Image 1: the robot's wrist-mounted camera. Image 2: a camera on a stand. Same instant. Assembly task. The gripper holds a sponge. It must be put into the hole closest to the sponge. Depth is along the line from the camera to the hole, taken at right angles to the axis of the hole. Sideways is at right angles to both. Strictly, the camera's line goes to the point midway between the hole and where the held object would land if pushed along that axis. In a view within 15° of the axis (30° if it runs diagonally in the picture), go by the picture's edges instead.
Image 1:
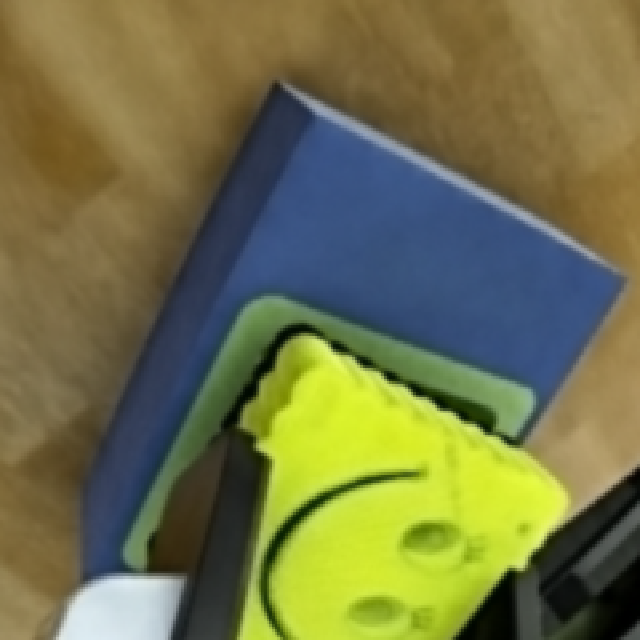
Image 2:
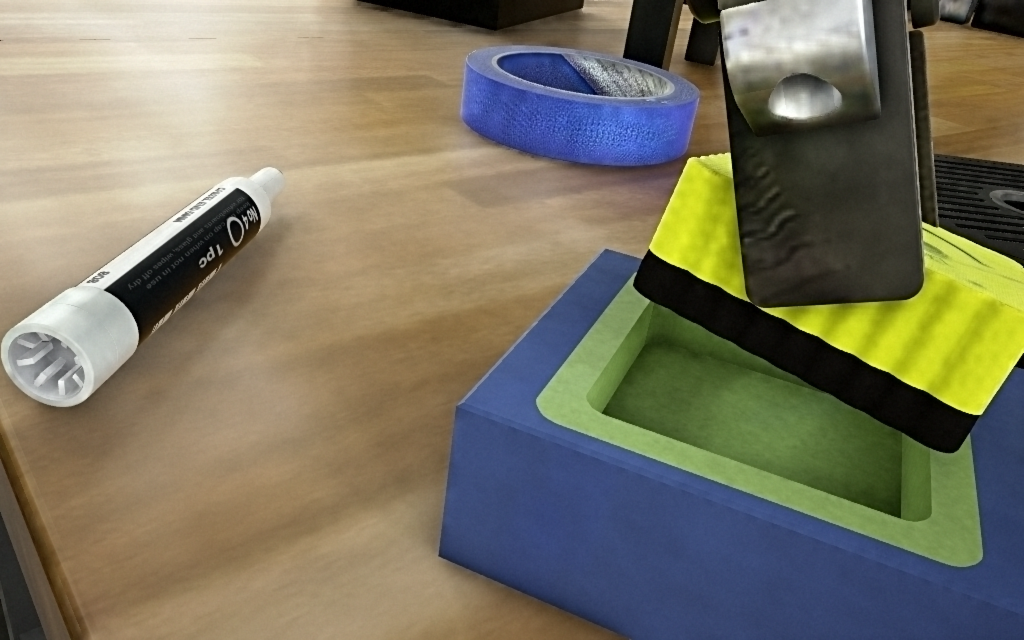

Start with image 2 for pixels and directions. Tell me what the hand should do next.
Swing the sponge's back end 9° to the left and 9° toward the viewer, pivoting on its leading end. Twist it 7° anticlockwise, as seen from its back end. Move the sponge 3.0 mm to the left and 4.0 mm toward the viewer. Then push it straight in.
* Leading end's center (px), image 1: x=335, y=502
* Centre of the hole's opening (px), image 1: x=332, y=486
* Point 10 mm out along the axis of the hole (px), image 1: x=348, y=521
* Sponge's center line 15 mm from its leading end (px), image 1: x=356, y=548
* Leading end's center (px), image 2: x=806, y=331
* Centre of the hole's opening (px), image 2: x=769, y=382
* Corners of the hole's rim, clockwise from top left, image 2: x=661, y=284, x=926, y=362, x=932, y=530, x=578, y=405
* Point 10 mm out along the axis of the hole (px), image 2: x=786, y=331
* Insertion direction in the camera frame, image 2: [-0.13, 0.87, 0.48]
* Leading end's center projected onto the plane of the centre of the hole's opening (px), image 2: x=790, y=377
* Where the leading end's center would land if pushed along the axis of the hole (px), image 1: x=322, y=469
